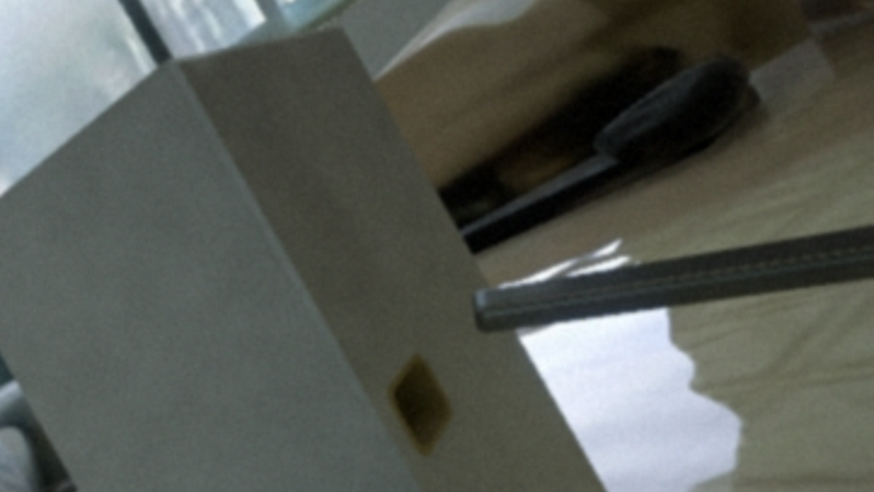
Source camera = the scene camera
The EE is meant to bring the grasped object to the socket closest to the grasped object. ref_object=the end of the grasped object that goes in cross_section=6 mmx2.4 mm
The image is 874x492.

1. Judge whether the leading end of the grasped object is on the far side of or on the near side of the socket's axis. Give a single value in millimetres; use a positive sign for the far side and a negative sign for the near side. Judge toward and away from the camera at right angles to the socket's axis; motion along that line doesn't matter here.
+3.8

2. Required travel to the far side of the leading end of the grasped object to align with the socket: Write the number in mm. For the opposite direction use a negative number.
-3.8

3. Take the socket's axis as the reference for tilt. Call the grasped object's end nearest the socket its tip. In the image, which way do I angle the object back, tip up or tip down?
Tip down

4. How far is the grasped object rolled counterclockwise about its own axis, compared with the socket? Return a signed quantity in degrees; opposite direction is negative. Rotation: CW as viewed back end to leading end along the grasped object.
+3

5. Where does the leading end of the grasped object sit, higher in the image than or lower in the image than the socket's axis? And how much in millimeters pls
higher, 5.6 mm

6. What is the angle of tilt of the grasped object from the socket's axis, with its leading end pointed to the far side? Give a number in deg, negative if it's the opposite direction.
-17

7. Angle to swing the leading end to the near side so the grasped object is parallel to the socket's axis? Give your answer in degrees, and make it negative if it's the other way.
-17
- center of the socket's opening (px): [421, 402]
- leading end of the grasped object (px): [473, 313]
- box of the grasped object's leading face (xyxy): [470, 292, 477, 334]
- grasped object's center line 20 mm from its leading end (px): [807, 261]
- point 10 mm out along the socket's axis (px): [554, 360]
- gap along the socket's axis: 5.3 mm
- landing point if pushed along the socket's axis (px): [410, 337]
